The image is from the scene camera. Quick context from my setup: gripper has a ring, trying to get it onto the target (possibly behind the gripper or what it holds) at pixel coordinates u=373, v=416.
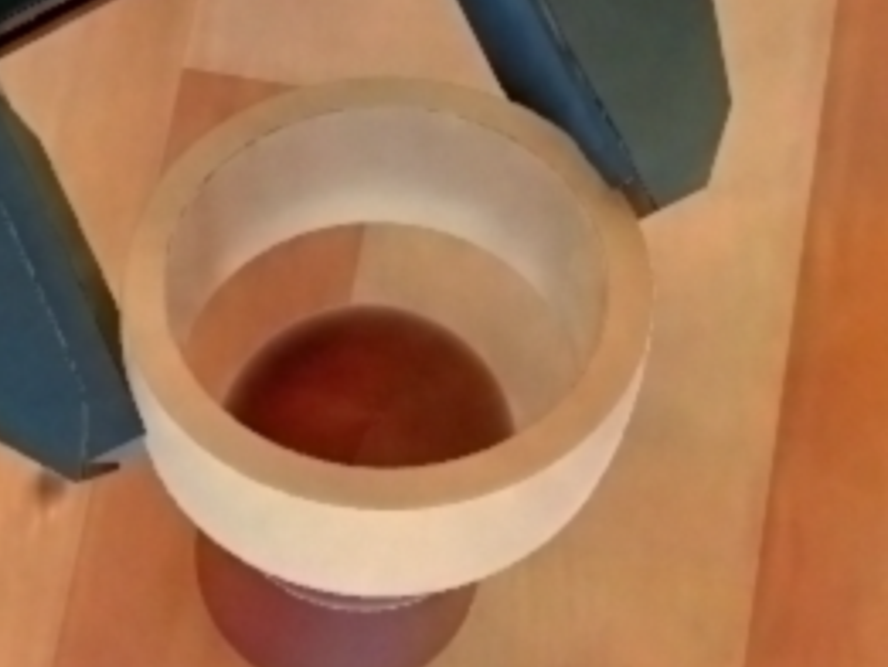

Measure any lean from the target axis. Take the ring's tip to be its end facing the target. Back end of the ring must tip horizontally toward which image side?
Right

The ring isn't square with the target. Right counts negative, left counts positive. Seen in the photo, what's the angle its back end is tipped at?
5°

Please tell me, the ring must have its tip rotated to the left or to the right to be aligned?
To the left.

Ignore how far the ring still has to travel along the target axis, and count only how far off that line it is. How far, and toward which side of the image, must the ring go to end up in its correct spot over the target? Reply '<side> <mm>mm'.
right 1mm

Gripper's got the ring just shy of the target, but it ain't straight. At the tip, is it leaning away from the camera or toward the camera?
Toward
